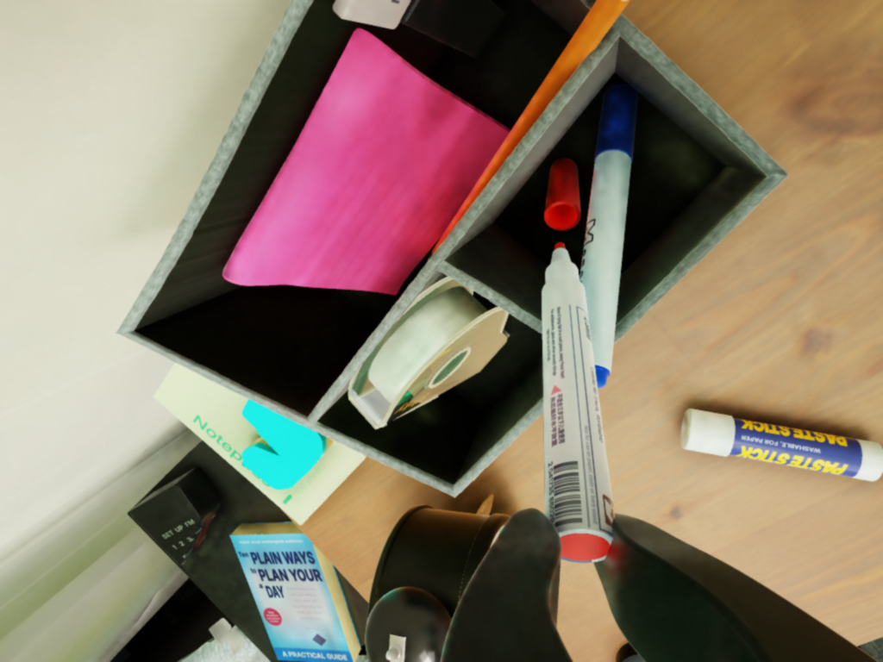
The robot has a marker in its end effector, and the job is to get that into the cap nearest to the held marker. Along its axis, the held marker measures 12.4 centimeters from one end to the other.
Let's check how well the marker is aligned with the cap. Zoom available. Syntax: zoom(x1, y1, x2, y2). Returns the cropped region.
zoom(490, 180, 630, 320)
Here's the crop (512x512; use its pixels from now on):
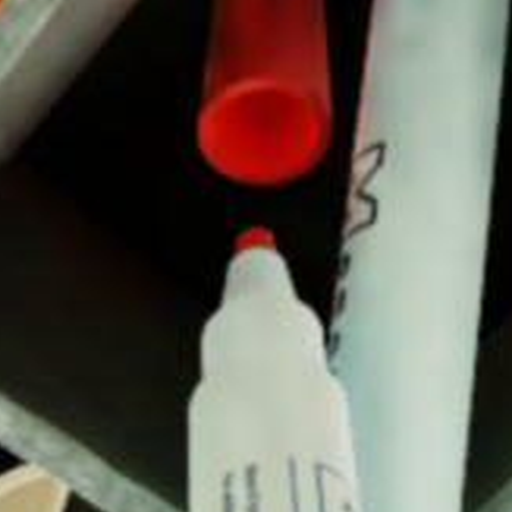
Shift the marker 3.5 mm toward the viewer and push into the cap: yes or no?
No. That move goes the wrong way. Swing the marker's tail end 3.5° to the left and 5.1° away from the viewer, pivoting on its leading end. Shift the marker 3.5 mm away from the viewer. Then push it straight in.
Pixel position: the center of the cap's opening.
[264, 133]
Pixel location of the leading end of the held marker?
[254, 238]
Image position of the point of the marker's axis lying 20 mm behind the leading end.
[262, 353]
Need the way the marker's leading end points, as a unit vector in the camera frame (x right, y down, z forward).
[0.11, -0.68, 0.72]
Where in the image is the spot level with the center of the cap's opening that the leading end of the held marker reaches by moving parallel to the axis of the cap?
[259, 108]
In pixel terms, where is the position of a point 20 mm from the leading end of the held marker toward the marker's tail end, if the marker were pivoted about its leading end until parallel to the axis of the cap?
[249, 367]
